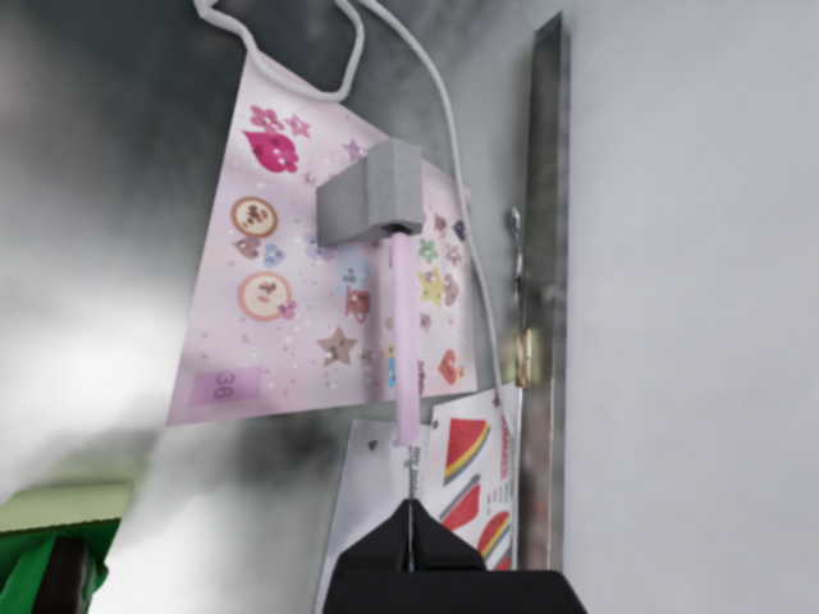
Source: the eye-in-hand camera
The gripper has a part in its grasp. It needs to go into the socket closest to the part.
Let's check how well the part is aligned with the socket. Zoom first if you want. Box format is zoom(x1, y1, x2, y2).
zoom(330, 190, 470, 330)
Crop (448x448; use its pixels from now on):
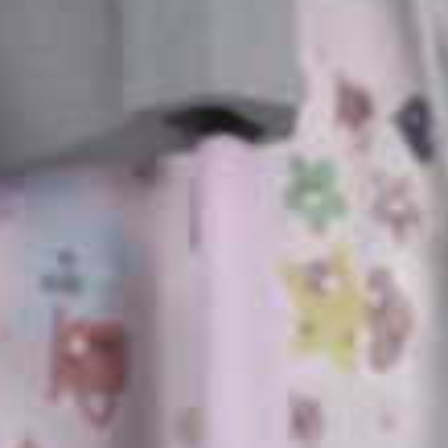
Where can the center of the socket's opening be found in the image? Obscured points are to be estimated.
(215, 126)
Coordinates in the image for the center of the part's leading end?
(231, 141)
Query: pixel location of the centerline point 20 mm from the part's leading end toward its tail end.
(234, 262)
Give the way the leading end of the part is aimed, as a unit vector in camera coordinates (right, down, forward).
[-0.03, -1.00, 0.03]
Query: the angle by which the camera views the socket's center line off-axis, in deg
71 degrees
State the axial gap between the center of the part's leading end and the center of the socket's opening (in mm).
1.7 mm
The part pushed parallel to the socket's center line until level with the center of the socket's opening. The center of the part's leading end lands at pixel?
(231, 131)
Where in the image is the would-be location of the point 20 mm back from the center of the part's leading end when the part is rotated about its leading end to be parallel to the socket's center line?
(236, 261)
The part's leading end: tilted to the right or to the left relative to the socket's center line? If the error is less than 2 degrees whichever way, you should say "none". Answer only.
none
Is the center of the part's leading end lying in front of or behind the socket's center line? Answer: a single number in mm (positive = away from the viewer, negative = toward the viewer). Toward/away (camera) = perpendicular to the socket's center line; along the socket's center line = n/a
2.9
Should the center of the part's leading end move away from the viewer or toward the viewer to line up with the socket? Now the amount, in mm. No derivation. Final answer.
toward, 2.9 mm
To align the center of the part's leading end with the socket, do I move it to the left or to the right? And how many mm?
left, 2.7 mm
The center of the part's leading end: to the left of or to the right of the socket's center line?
right
